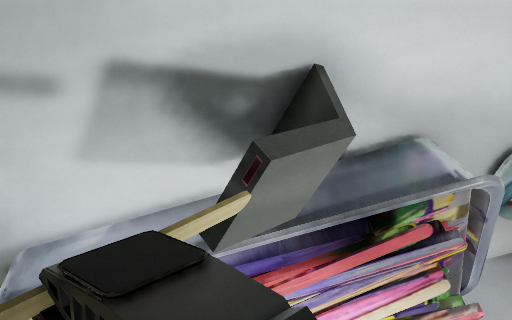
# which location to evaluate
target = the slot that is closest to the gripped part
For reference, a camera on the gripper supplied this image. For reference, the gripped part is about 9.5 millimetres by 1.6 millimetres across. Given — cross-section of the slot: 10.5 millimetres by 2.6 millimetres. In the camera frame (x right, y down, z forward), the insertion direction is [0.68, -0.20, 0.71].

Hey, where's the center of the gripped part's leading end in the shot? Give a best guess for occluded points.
[247, 199]
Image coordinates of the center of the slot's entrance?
[251, 171]
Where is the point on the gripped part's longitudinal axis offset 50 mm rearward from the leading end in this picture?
[111, 265]
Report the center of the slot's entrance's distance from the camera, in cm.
17.1 cm
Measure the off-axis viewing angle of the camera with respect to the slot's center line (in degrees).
46°
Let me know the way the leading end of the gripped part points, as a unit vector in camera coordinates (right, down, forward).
[0.62, -0.26, 0.74]
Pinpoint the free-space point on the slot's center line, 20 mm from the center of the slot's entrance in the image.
[205, 185]
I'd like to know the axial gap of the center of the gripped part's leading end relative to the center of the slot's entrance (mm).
8.1 mm
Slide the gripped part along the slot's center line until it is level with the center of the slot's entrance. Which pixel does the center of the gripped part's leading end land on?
[264, 192]
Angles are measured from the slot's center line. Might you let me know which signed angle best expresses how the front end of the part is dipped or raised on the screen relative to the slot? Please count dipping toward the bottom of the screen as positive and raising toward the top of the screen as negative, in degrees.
-4°
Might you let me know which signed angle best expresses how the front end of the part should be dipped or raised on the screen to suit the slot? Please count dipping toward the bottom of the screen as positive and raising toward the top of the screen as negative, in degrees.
+4°
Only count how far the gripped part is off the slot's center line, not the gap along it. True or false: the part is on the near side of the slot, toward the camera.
True
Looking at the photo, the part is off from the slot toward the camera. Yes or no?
Yes
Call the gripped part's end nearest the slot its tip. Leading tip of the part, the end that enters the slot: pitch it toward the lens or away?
Toward the lens
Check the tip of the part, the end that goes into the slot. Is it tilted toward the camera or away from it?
Away from it
